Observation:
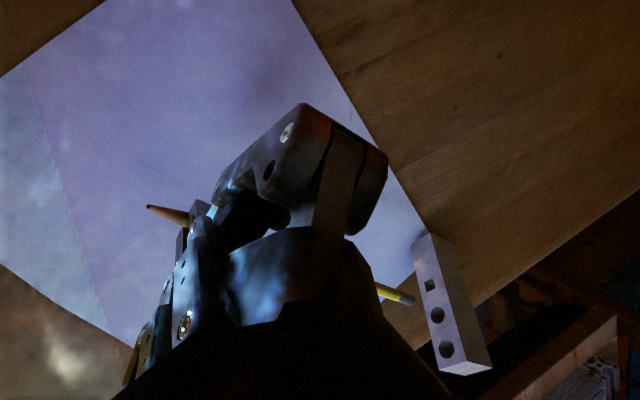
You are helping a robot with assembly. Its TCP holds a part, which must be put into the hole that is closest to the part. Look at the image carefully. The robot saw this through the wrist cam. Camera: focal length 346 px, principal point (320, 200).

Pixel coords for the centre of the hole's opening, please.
(437, 315)
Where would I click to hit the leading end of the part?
(411, 300)
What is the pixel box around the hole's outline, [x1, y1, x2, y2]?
[430, 306, 444, 323]
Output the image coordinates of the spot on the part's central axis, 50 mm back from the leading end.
(358, 281)
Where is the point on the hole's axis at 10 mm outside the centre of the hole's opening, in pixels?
(428, 312)
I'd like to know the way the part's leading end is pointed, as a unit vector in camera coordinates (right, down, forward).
[0.79, 0.38, 0.49]
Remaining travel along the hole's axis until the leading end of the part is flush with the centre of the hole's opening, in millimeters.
27 mm
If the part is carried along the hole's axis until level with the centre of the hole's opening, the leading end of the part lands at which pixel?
(436, 309)
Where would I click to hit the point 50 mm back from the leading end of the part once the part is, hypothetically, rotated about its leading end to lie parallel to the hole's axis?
(357, 281)
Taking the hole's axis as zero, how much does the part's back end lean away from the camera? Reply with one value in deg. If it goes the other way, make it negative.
-1
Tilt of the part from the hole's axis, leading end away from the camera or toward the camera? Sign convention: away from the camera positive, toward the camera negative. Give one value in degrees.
1
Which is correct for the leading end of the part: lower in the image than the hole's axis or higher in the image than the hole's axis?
higher
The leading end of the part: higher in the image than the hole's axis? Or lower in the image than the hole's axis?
higher
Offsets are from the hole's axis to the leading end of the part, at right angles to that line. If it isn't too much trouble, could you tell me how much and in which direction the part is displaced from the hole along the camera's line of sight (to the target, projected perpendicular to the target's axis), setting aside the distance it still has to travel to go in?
2 mm away from the camera
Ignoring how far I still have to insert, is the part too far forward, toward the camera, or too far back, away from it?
It's too far back.
